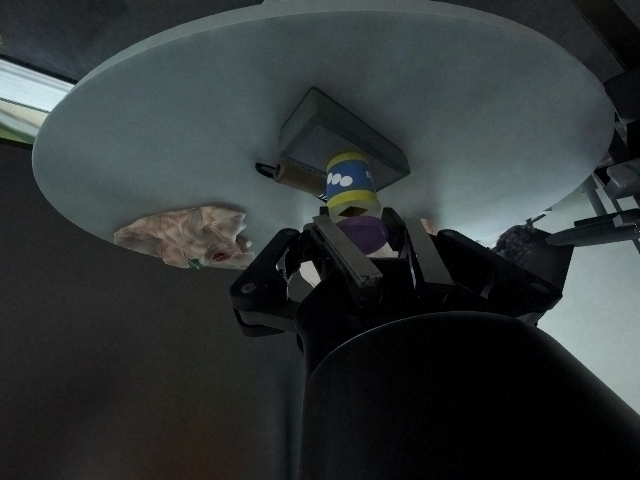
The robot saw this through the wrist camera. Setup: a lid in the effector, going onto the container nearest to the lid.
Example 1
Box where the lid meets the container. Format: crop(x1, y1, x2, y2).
crop(310, 170, 410, 270)
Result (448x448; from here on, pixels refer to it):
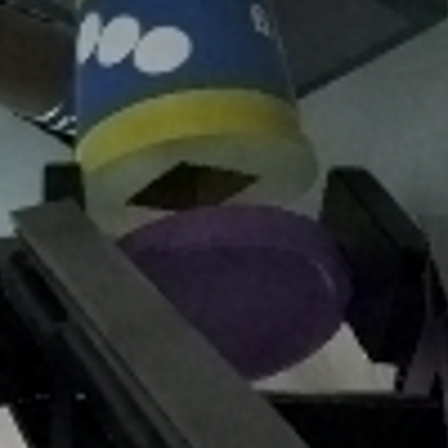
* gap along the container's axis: 22.0 mm

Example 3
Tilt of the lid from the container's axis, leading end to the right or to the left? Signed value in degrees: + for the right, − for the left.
-3
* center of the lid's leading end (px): (206, 297)
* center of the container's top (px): (191, 192)

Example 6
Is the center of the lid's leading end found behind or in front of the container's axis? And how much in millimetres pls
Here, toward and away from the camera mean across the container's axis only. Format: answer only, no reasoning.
1.5 mm in front
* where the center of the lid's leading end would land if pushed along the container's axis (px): (193, 189)

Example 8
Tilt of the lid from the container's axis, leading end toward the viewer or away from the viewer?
away

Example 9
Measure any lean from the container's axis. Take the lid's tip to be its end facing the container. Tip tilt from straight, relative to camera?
19° away from the camera.

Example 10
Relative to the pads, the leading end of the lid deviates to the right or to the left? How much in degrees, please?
Unclear from this view: probably between 19° left and 13° right. I'd look again from closer, or from another side.
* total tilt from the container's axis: 19°
